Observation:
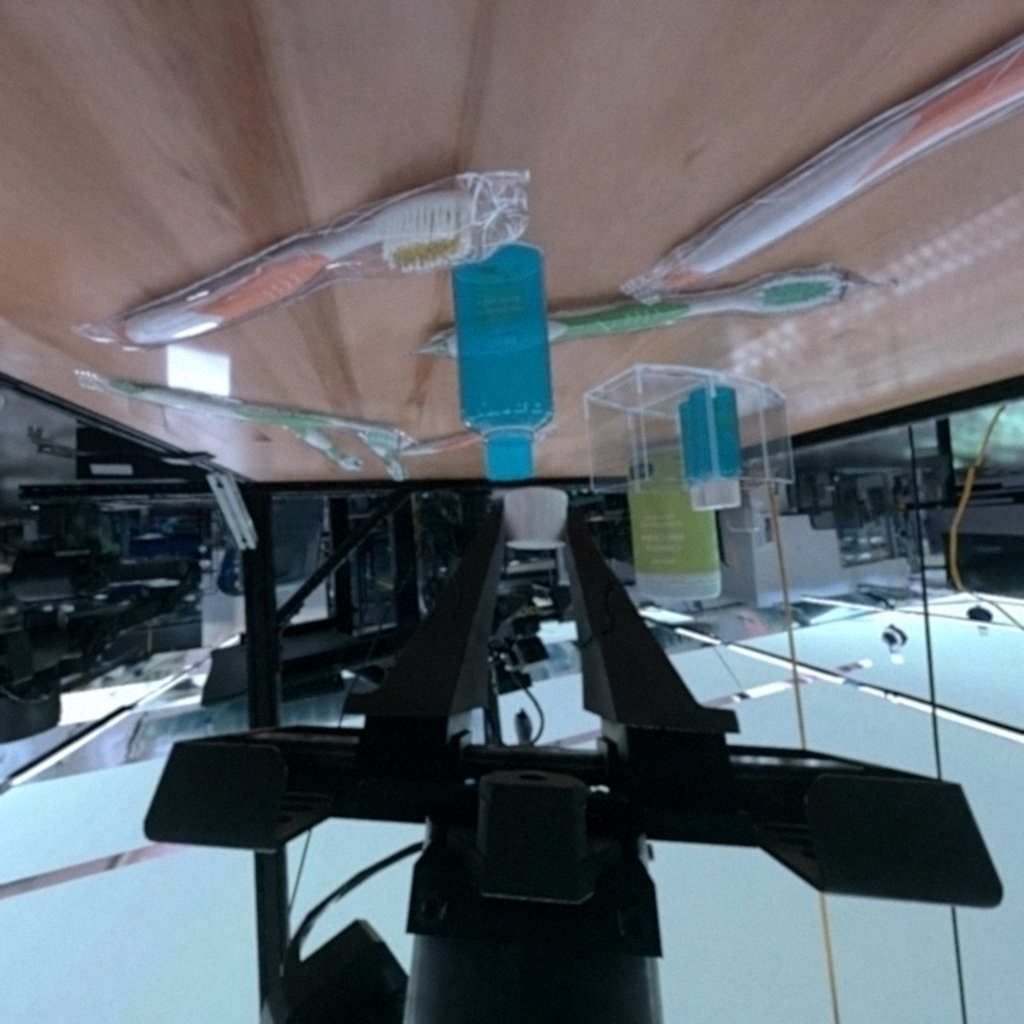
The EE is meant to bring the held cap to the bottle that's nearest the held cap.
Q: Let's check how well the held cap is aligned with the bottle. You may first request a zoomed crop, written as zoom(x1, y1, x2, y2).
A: zoom(460, 420, 630, 590)
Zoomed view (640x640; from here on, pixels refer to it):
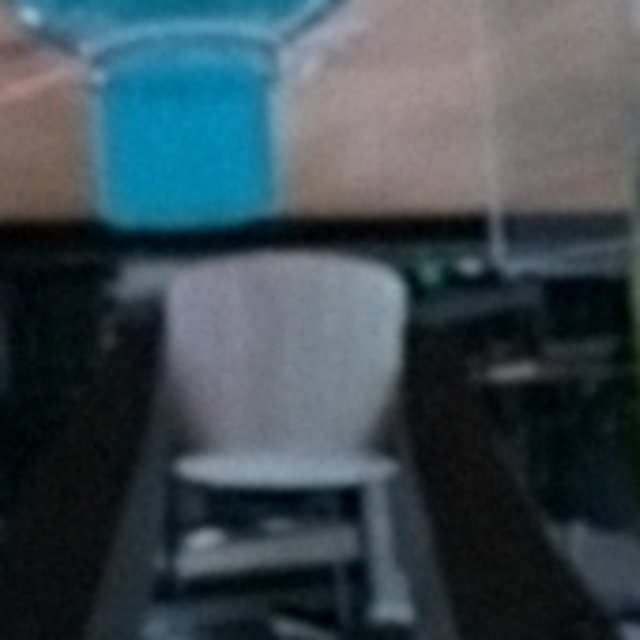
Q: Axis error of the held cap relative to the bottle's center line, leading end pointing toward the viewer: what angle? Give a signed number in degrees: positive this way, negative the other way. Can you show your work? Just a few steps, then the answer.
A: If it were straight, the held cap would be seen about 85° from end-on
It's seen about 75° from end-on
Its tail end leans 85 - 75 = 10° toward the viewer, so its leading end points away from the viewer
Answer: -10
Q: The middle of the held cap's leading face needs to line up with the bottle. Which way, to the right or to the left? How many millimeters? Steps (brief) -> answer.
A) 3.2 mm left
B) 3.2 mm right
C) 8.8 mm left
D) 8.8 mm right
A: Leading end at (284, 287), bottle at (192, 212)
Gap along the axis ≈ 8.5 mm
Pushed straight on, it lands at (279, 202)
Its miss has a component of 87.4 px to the right
Scale that way ≈ 9.92 px/mm
Offset = 87.4 / 9.92 = 8.8 mm
Answer: C
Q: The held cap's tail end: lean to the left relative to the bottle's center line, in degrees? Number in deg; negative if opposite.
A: 4
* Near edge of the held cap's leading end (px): (287, 254)
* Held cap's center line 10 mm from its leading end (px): (285, 386)
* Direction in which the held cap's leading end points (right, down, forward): [0.01, -0.98, 0.22]
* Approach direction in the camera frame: [-0.06, -1.00, 0.06]
